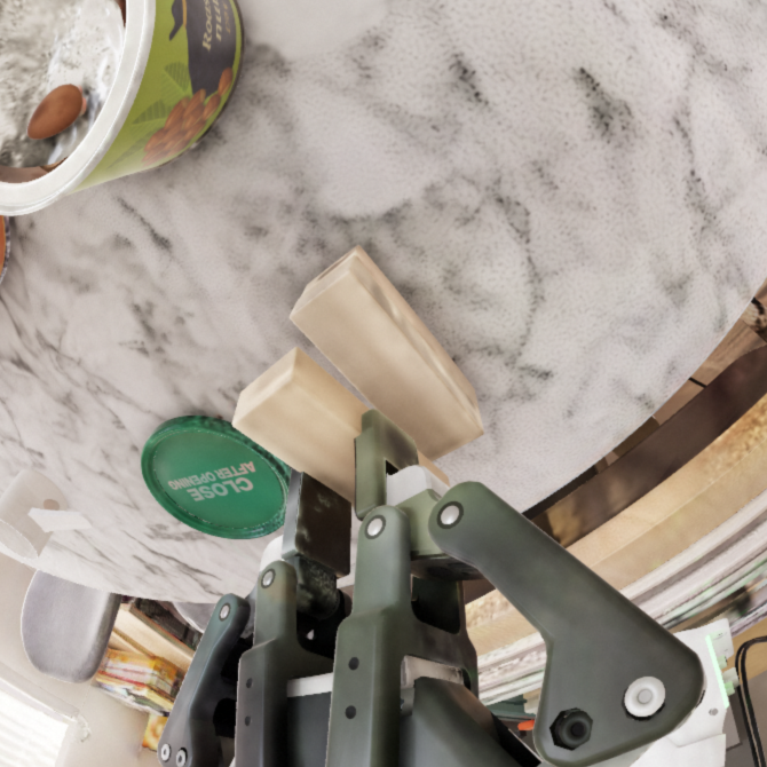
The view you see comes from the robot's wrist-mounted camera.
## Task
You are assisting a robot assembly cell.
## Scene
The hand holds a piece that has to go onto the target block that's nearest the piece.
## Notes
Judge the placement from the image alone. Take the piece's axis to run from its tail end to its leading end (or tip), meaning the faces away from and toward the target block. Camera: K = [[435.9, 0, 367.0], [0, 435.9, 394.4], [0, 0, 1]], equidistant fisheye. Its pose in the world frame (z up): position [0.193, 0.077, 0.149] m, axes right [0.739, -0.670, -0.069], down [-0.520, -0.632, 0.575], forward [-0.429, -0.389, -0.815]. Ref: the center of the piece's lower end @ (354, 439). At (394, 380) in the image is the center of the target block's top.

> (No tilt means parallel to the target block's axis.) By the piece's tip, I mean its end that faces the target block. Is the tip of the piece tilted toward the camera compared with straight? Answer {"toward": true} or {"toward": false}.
{"toward": true}

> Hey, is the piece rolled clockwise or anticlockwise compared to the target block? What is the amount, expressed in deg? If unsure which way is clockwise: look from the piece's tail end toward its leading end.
Anticlockwise, 1°

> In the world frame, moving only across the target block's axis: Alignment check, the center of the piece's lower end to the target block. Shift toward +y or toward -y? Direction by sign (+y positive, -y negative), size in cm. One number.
+0.32

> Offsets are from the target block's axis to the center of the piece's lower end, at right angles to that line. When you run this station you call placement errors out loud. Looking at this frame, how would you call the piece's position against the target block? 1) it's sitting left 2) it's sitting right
1

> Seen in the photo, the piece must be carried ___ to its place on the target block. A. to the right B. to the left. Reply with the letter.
A

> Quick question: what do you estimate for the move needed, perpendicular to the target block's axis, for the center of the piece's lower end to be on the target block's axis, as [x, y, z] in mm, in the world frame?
[19.5, 3.2, 0.0]

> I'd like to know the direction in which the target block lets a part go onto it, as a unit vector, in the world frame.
[0.00, 0.00, -1.00]

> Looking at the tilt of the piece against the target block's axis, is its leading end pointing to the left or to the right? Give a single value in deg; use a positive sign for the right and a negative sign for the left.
-6

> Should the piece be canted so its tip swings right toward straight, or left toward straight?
Right

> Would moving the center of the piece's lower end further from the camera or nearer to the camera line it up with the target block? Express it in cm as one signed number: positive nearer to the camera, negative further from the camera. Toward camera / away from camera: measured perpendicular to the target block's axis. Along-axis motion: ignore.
+1.63

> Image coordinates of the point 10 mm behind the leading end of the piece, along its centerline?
(354, 462)

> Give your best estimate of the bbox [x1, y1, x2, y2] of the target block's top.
[285, 267, 486, 465]

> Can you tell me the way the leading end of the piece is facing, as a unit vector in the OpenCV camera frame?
[-0.04, -0.64, 0.77]

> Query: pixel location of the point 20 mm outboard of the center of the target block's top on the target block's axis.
(393, 418)

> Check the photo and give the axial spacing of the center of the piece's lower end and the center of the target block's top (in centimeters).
1.19 cm

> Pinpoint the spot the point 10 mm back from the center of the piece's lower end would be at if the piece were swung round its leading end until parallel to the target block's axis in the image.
(351, 460)

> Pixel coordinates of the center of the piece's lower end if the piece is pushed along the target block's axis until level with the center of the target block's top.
(357, 416)
